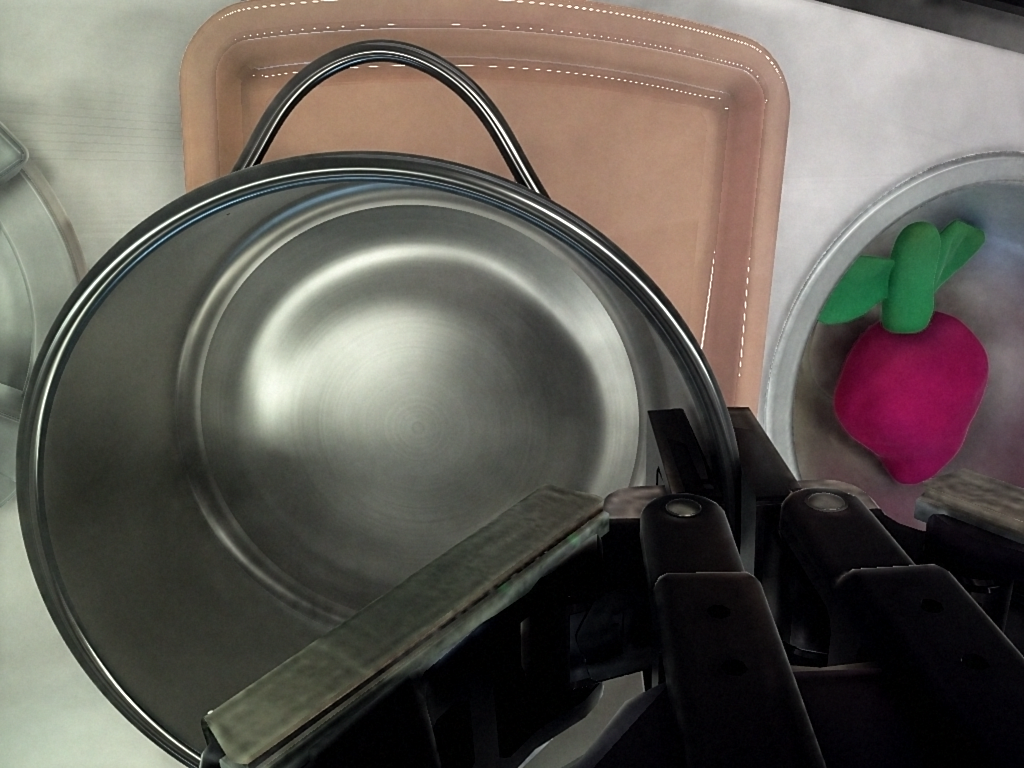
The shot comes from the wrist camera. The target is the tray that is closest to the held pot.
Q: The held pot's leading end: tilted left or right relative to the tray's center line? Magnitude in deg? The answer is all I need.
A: 17.1 degrees right

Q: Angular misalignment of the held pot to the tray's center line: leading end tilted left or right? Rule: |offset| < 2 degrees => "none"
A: Right

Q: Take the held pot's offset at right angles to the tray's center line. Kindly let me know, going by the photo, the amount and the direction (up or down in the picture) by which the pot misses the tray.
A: Up, 14.9 mm

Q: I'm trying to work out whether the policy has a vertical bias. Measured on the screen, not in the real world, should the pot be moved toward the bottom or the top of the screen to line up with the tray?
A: Bottom

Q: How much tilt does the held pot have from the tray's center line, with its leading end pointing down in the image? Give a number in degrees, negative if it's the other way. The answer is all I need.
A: -0.7

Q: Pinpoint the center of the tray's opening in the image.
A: (500, 442)

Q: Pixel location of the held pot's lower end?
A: (418, 426)

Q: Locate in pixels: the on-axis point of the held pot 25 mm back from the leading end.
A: (401, 467)

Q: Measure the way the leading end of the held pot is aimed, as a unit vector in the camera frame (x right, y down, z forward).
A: [0.04, -0.28, 0.96]

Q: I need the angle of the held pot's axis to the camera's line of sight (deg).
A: 20.8

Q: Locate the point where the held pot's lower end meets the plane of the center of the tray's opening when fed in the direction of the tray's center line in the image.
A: (402, 396)

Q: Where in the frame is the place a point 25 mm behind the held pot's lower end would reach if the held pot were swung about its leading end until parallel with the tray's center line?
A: (438, 464)
